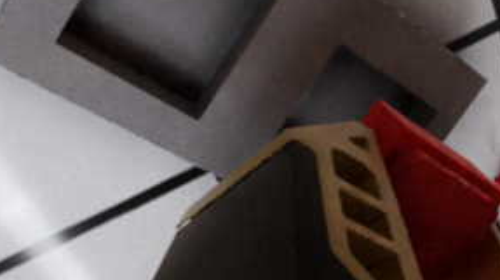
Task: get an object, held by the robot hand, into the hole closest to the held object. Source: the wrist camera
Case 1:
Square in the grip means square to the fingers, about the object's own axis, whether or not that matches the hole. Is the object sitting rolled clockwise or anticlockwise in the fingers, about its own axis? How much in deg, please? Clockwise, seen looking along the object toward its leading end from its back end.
0°
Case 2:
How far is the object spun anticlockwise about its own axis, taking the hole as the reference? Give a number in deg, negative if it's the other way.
-1
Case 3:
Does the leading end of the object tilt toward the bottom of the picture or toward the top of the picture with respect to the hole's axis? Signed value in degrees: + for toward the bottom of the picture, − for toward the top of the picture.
-1
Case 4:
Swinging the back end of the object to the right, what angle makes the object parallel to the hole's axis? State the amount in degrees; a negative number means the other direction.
1
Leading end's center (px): x=387, y=183
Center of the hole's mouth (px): x=353, y=132
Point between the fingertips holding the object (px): x=402, y=171
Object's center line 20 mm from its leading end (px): x=417, y=223
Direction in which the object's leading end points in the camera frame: [-0.30, -0.41, 0.86]
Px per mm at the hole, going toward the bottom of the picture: 3.4
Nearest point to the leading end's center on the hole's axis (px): x=385, y=170
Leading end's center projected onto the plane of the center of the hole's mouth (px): x=354, y=144
